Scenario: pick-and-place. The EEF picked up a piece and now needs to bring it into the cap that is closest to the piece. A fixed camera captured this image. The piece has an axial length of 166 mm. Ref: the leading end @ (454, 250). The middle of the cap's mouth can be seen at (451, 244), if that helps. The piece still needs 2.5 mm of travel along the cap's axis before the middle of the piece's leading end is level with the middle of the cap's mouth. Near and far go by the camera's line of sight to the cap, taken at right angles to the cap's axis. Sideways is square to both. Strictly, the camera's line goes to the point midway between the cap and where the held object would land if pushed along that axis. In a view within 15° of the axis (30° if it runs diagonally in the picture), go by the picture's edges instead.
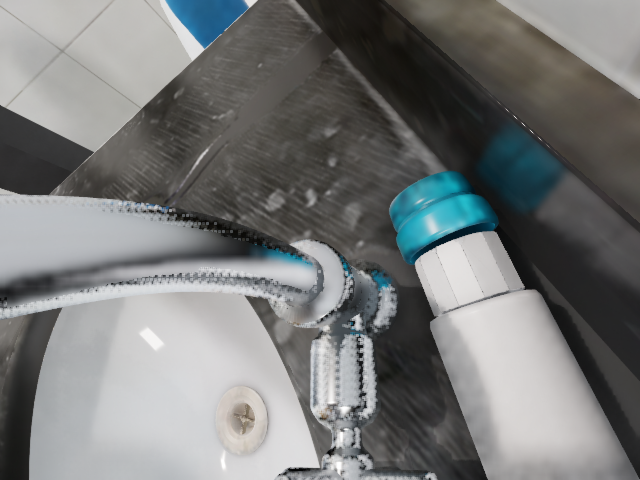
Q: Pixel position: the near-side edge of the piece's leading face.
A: (449, 240)
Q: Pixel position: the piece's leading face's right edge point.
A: (497, 233)
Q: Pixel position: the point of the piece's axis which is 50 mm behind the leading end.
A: (513, 380)
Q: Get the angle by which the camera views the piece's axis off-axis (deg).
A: 77°
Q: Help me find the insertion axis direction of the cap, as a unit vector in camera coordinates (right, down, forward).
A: [-0.30, -0.87, 0.39]
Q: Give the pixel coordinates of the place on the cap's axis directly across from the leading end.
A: (454, 250)
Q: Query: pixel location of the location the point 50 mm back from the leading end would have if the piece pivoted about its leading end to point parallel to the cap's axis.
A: (521, 377)
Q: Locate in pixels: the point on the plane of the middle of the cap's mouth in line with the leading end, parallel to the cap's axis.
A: (451, 244)
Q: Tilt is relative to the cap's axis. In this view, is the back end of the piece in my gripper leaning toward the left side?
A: Yes
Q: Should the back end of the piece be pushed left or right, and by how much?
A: Right, 3°
